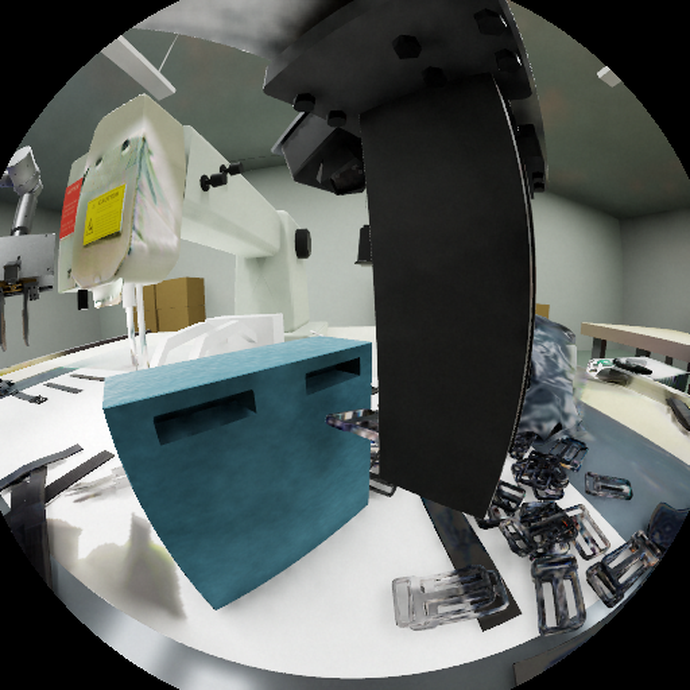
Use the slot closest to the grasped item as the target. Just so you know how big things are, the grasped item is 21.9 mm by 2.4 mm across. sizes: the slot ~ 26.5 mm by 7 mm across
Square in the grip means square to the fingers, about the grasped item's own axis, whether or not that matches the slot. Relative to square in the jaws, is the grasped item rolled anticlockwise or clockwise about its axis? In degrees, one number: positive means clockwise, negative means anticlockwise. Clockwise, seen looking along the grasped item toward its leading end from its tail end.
+15
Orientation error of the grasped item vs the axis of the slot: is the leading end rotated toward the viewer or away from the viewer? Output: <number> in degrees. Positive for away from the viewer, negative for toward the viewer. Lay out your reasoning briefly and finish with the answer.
Leading end at [345, 414]
10 mm back along its center line: [370, 422]
If it were straight, that would be at [370, 422]
The difference has a component of 0.1 px away from the viewer
At about 1.7 px/mm, that's 0.1 / 1.7 = 0.1 mm
Its tail end leans asin(0.1 / 10) = 1° that way, so its leading end points toward the viewer
Answer: -1
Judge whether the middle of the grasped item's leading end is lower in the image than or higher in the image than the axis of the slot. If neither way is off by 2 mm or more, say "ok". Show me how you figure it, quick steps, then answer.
Leading end at [345, 414], slot at [335, 374]
Gap along the axis ≈ 6.1 mm
Pushed straight in, it lands at [331, 409]
Its miss has a component of 34.5 px toward the bottom of the picture
Scale that way ≈ 2.98 px/mm
Offset = 34.5 / 2.98 = 11.6 mm
Answer: lower
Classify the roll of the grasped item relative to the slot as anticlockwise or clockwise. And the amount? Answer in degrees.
clockwise, 14 degrees
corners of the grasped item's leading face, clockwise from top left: [323, 414], [364, 407], [363, 413], [322, 422]
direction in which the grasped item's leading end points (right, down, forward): [-0.76, -0.11, 0.64]
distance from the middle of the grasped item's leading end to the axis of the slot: 12.0 mm
